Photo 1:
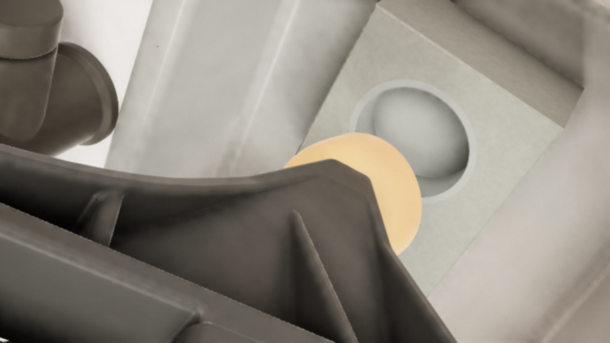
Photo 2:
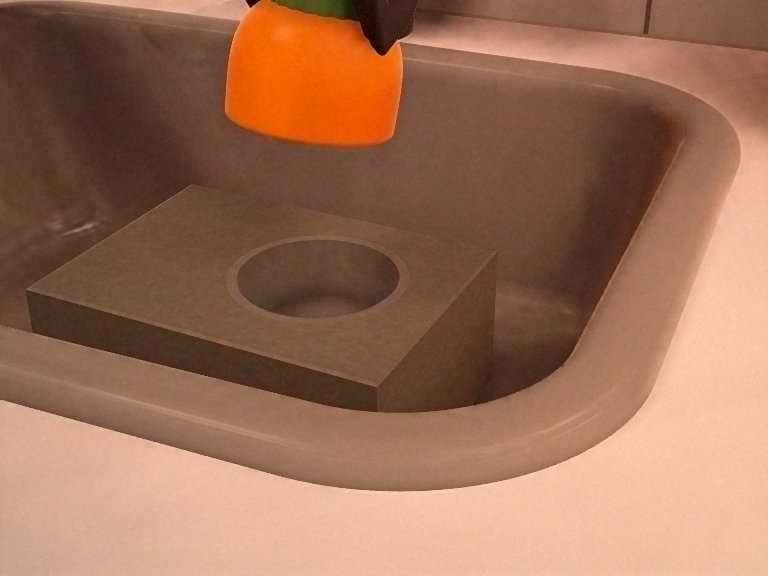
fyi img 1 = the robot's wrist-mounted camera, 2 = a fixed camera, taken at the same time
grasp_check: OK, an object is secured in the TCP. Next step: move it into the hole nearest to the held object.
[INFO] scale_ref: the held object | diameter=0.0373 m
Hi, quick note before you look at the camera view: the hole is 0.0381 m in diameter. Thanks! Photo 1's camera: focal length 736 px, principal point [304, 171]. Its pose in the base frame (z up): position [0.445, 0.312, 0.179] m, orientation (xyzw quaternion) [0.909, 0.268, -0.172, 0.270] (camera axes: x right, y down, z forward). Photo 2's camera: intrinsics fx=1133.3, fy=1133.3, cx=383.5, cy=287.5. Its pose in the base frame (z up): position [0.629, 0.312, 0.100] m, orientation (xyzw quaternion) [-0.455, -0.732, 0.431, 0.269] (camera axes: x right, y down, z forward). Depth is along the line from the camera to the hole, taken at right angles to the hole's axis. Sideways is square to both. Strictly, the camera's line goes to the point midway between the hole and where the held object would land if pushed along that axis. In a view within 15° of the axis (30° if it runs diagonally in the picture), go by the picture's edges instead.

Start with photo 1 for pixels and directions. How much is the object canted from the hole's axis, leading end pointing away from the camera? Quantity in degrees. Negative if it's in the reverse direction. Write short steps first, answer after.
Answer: Leading end at [362, 197]
10 mm back along its center line: [343, 206]
If it were straight, that would be at [347, 213]
The difference has a component of 1.7 px closer to the camera
At about 2.99 px/mm, that's 1.7 / 2.99 = 0.6 mm
Its back end leans asin(0.6 / 10) = 3° that way, so its leading end points farther from the camera
Answer: 3

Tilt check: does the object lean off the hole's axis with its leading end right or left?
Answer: Right

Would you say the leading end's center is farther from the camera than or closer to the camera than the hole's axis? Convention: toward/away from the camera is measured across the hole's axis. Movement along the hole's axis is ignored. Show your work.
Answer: Photo 1: leading end at [362, 197], hole at [410, 144]
Photo 2: leading end at [308, 122], hole at [317, 276]
Let g be the gap along the axis, d the offset away from photo 1's camera, and s the offset to the right in photo 1
s ≈ 0.3 mm
In photo 1 it looks 19.7 mm out along the axis: 0.5 g + 0.87 d = 19.7
In photo 2 it looks 33.4 mm out along the axis: 0.88 g + 0.3 d - 0.37 s = 33.4
Solving: g = 37.8 mm, d = 0.9 mm
Answer: Farther
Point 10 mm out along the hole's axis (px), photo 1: [398, 156]
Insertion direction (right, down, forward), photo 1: [0.46, -0.40, 0.80]
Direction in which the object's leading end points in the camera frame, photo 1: [0.56, -0.23, 0.80]
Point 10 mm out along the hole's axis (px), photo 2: [316, 237]
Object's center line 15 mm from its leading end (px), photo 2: [317, 53]
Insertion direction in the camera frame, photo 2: [0.00, 0.87, 0.48]
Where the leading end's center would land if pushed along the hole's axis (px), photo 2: [313, 275]
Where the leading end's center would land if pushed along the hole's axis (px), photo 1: [408, 146]

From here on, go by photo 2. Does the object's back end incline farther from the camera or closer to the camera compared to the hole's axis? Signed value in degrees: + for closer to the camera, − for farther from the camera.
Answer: -6

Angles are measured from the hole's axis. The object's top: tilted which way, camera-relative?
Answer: Away from the camera.

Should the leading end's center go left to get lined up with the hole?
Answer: No

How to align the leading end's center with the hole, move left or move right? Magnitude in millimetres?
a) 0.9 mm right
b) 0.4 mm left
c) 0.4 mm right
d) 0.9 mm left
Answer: a
